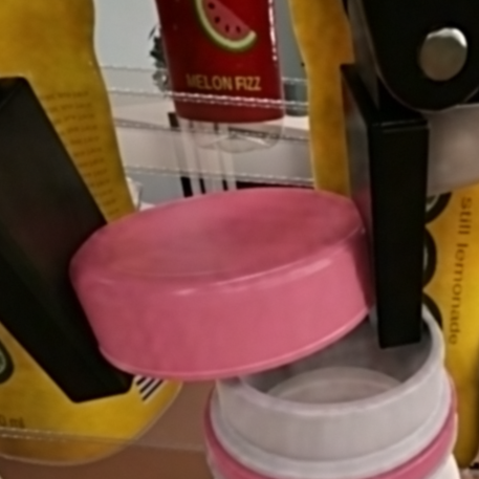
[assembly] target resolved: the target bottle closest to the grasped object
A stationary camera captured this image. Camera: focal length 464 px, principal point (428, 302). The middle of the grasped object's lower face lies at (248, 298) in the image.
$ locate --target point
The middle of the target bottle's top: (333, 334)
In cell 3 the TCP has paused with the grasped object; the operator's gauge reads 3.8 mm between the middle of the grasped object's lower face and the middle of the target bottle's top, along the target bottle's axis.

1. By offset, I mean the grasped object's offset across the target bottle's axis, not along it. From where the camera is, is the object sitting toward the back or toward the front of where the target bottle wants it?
back

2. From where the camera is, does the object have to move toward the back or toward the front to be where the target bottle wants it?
front

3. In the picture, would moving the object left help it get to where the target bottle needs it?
No

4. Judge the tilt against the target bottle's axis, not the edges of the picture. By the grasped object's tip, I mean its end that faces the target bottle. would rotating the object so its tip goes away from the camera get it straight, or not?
yes

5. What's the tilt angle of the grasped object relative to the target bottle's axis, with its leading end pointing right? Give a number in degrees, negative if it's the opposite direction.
5
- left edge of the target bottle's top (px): (211, 348)
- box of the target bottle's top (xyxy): [212, 282, 444, 413]
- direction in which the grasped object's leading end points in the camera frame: [0.03, 0.87, 0.50]
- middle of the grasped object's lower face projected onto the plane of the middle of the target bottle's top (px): (251, 319)
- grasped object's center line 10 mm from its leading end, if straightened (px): (239, 238)
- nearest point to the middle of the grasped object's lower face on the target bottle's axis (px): (332, 313)
